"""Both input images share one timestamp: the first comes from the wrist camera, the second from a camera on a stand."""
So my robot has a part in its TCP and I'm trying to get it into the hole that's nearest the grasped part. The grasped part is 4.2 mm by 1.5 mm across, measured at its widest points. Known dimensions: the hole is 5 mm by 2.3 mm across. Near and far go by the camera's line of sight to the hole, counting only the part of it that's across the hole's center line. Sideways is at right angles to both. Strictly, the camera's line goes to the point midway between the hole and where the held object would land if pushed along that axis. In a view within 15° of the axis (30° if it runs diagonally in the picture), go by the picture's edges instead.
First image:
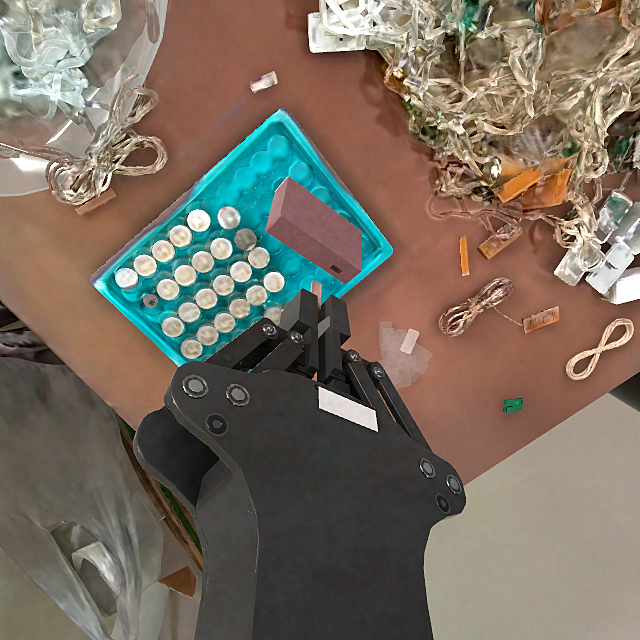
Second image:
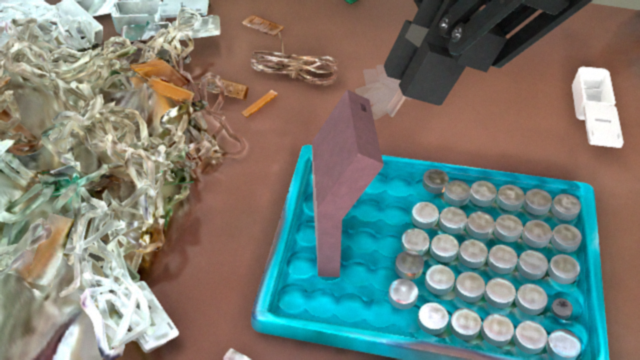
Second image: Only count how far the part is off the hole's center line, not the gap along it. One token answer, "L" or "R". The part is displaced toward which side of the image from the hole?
R
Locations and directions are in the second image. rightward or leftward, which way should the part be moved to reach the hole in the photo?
leftward
